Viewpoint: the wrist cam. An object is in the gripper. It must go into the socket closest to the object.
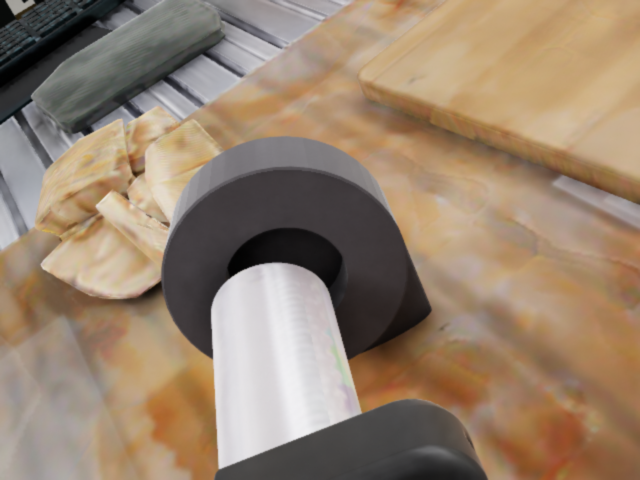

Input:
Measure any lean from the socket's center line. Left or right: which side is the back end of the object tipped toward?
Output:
Right
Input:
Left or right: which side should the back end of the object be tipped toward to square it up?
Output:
Left
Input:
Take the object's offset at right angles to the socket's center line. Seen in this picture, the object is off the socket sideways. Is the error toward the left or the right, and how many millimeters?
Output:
Toward the left, 6 mm
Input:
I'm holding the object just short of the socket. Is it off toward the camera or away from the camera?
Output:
It's off away from the camera.
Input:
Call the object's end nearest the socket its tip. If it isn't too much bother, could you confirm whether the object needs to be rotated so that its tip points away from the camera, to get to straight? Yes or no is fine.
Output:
Yes
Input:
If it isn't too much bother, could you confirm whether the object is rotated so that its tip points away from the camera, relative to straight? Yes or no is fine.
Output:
No
